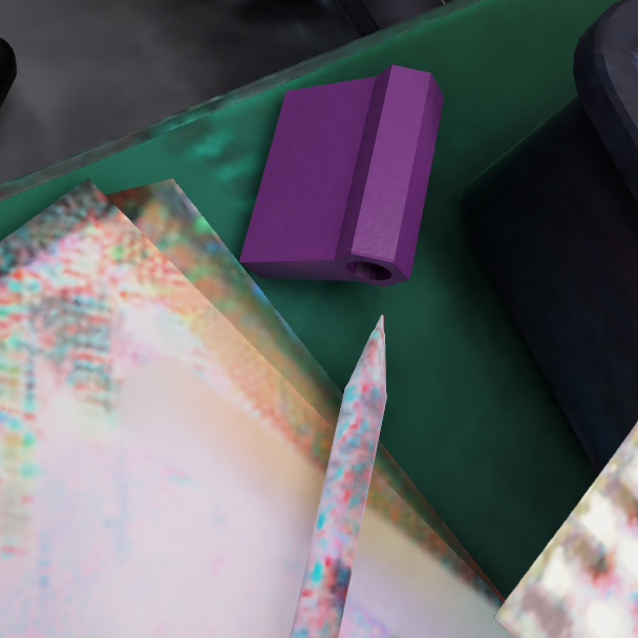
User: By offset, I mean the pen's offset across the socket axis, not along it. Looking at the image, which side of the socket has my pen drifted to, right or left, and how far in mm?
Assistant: Right, 4.4 mm
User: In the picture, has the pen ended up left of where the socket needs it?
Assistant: No
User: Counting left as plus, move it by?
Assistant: 4.4 mm
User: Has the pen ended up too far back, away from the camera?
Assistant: Yes
